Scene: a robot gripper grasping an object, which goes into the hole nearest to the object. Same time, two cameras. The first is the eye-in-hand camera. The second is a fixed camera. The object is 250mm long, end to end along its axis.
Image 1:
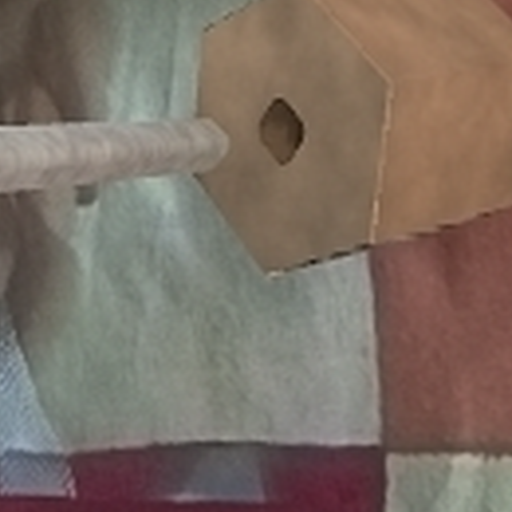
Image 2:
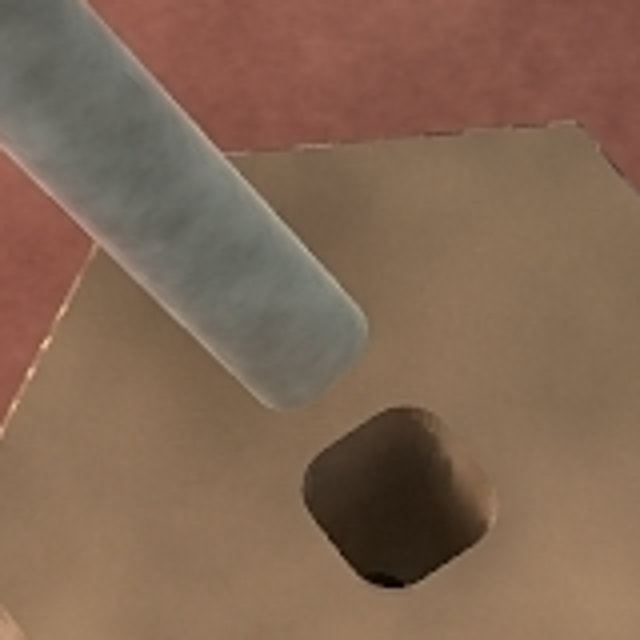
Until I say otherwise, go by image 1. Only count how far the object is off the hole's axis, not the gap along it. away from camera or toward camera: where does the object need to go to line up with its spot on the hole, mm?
away from camera, 6 mm
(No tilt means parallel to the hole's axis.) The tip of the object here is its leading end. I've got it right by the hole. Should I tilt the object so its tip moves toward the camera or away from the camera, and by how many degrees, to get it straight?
Tip toward the camera, 21°
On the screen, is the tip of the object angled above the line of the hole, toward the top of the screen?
No
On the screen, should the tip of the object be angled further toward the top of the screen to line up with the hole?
Yes
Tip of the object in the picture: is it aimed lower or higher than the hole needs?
lower
